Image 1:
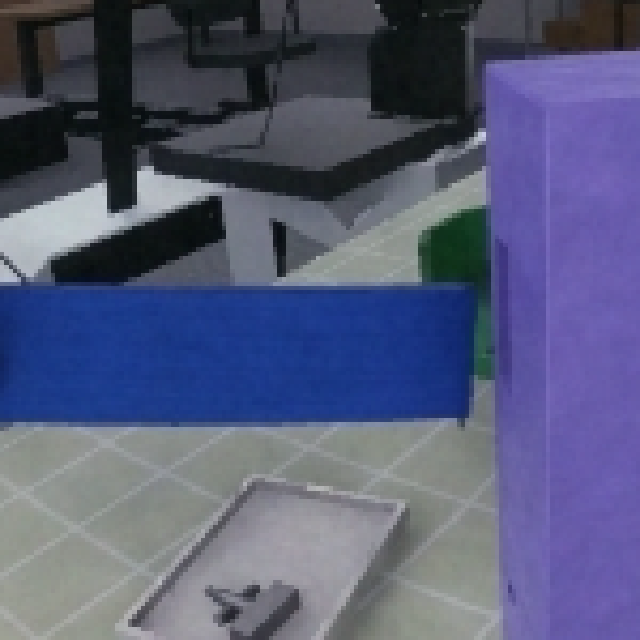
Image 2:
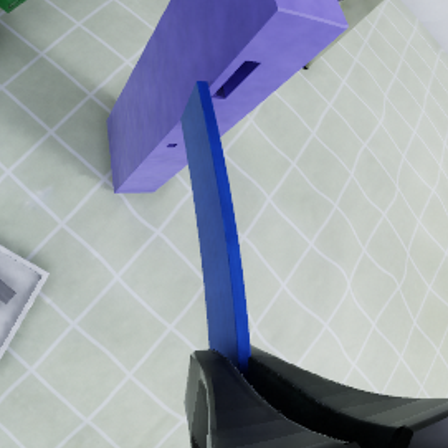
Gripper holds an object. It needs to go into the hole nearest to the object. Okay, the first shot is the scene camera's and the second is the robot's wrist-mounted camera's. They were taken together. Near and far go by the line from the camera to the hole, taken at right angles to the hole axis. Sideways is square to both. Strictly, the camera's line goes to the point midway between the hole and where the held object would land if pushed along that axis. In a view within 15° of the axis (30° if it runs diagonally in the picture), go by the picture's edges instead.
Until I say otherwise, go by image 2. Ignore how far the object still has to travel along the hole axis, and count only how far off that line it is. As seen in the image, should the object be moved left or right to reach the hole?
Right
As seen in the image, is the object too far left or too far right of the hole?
Too far left
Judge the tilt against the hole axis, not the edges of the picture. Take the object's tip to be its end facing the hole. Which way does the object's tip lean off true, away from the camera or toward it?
Away
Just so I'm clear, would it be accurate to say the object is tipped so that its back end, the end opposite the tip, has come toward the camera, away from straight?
Yes
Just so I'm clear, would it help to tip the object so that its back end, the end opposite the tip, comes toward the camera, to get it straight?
No
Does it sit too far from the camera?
Yes.
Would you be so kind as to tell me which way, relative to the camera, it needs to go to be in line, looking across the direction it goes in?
Toward the camera
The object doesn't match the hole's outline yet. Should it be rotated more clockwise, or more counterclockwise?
It should be rotated more clockwise.
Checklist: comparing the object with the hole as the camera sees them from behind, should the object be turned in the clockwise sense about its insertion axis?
Yes
